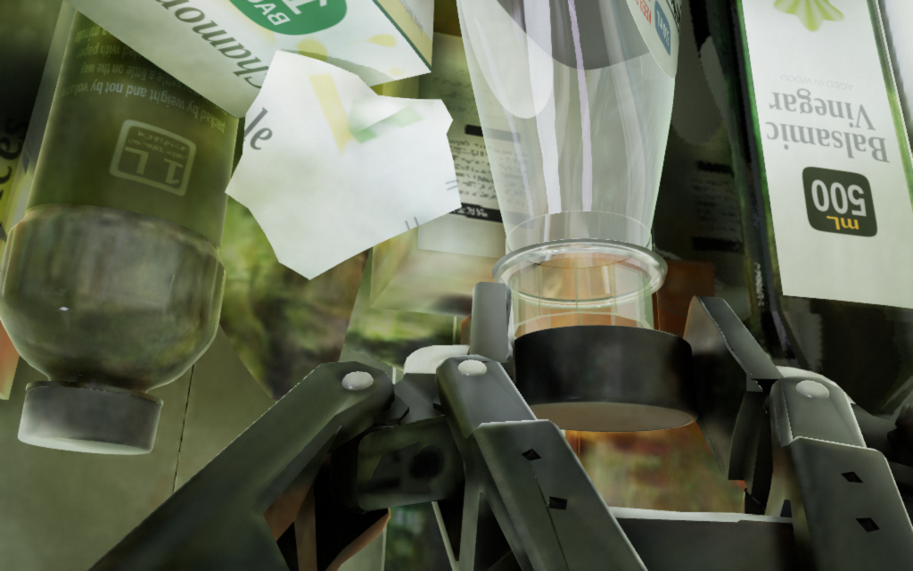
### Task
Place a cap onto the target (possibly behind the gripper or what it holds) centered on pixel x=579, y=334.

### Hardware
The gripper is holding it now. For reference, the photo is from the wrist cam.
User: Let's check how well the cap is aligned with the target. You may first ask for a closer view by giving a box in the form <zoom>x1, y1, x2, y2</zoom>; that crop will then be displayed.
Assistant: <zoom>480, 160, 790, 470</zoom>
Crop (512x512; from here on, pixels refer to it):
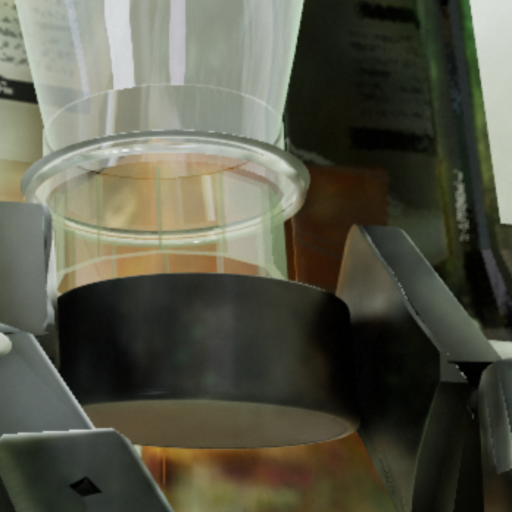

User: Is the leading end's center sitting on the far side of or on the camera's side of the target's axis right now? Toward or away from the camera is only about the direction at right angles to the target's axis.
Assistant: Camera's side

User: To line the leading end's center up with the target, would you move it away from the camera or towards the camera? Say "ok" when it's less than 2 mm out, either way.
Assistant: Away

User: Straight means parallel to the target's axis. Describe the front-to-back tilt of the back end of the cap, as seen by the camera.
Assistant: Leaning away from the camera

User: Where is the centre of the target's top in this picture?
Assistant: (164, 287)

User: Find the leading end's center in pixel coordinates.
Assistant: (195, 310)

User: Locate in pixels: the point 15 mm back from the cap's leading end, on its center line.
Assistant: (198, 425)

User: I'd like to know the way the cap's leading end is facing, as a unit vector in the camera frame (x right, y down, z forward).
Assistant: [0.04, -0.95, 0.31]

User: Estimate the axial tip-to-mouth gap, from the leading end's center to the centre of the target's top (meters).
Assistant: 0.0063 m

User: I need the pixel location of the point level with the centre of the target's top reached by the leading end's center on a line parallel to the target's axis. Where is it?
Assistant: (194, 264)
